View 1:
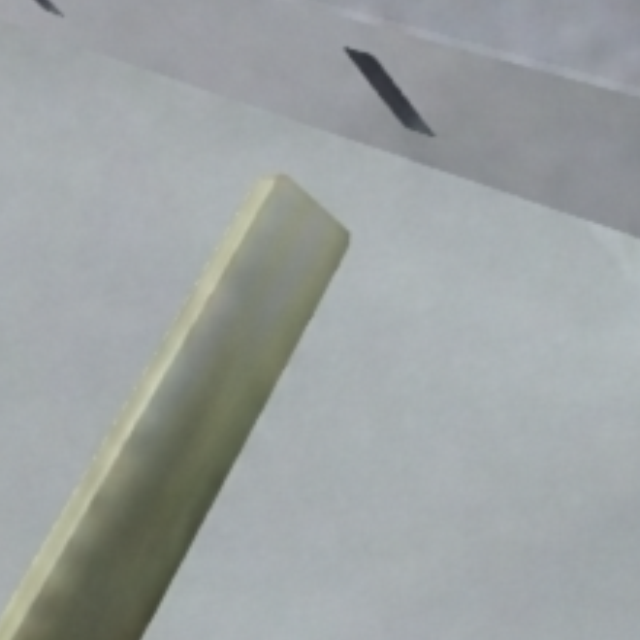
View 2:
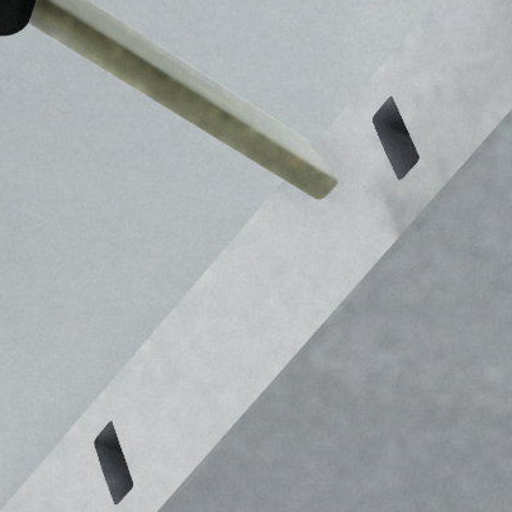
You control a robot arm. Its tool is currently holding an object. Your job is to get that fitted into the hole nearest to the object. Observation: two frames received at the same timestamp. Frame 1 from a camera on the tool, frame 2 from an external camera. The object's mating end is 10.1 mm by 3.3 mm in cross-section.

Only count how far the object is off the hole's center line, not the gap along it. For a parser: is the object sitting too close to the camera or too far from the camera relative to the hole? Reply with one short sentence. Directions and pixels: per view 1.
It is too far from the camera.

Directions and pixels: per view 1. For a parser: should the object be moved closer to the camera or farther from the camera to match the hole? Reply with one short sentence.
It should be moved closer to the camera.

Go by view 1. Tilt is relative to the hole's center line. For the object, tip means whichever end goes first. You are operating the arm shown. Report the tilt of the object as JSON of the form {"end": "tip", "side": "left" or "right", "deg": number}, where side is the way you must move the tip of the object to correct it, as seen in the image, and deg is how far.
{"end": "tip", "side": "right", "deg": 7}

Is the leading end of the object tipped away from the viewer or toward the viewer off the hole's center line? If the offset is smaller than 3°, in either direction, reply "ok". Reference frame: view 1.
away

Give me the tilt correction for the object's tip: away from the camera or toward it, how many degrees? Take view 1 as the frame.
Toward the camera, 8°

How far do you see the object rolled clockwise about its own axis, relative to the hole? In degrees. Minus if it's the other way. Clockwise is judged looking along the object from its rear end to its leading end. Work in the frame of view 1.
-11
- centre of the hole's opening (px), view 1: (389, 92)
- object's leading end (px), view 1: (307, 204)
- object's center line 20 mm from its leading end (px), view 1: (192, 411)
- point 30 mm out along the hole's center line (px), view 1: (166, 394)
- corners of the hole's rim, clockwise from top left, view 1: (339, 45), (373, 54), (437, 138), (404, 127)
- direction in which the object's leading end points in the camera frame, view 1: [0.43, -0.83, 0.36]
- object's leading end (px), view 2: (313, 171)
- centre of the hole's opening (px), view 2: (395, 138)
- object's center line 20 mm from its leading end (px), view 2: (194, 96)
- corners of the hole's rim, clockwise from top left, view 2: (391, 94), (420, 158), (398, 183), (370, 118)
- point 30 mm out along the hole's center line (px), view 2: (186, 59)
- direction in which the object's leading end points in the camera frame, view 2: [0.64, 0.42, 0.64]
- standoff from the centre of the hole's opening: 9.8 mm
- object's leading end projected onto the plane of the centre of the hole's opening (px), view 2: (380, 195)
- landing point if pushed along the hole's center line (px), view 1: (375, 113)
